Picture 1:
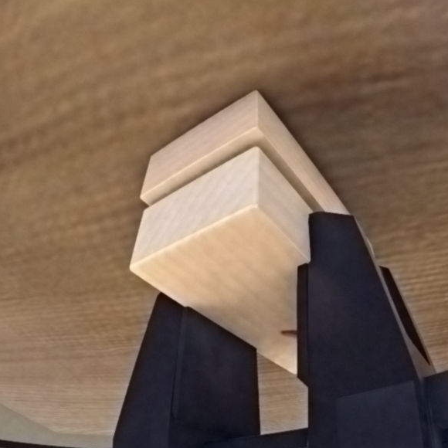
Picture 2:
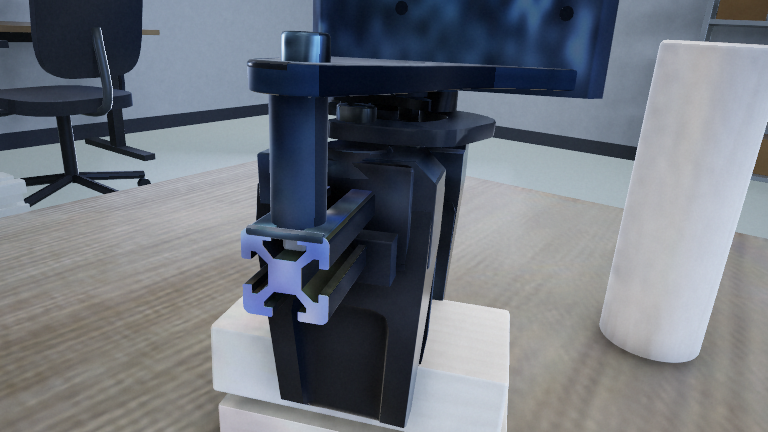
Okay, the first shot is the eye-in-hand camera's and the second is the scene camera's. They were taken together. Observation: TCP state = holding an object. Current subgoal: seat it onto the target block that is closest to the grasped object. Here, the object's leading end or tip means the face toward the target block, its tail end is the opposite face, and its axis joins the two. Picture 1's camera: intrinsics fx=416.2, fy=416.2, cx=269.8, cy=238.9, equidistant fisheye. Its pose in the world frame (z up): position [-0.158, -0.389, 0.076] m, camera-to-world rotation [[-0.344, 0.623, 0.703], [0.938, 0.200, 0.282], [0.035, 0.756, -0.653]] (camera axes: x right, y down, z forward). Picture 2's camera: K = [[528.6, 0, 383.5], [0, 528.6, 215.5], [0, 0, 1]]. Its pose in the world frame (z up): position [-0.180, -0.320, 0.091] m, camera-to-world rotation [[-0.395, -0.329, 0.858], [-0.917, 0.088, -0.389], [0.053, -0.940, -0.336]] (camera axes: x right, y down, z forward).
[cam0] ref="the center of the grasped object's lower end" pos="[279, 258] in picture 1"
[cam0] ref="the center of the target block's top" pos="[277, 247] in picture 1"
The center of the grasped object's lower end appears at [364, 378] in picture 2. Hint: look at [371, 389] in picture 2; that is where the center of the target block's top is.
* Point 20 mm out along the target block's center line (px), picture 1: [281, 323]
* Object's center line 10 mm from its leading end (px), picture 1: [280, 295]
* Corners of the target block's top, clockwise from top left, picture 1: [137, 199], [257, 126], [383, 283], [288, 318]
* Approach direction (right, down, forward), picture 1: [-0.03, -0.76, 0.65]
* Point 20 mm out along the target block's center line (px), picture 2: [375, 310]
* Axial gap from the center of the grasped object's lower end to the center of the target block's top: 1.9 mm
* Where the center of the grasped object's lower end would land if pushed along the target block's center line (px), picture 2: [364, 385]
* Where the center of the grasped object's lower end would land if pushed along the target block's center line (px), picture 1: [279, 252]

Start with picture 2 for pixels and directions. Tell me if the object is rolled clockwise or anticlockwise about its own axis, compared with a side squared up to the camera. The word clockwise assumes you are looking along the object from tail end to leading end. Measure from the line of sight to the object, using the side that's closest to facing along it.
Clockwise

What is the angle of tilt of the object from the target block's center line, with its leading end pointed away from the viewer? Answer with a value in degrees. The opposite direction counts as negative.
-1

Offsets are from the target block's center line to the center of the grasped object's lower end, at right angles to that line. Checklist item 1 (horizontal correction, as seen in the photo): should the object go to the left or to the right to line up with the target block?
Right

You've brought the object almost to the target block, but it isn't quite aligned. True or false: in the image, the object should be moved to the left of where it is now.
False

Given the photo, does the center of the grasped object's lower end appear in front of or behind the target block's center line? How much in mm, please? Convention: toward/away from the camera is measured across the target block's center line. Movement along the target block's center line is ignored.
1.0 mm behind

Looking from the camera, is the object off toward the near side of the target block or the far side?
Far side

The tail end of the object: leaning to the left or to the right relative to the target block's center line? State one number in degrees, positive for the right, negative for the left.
1
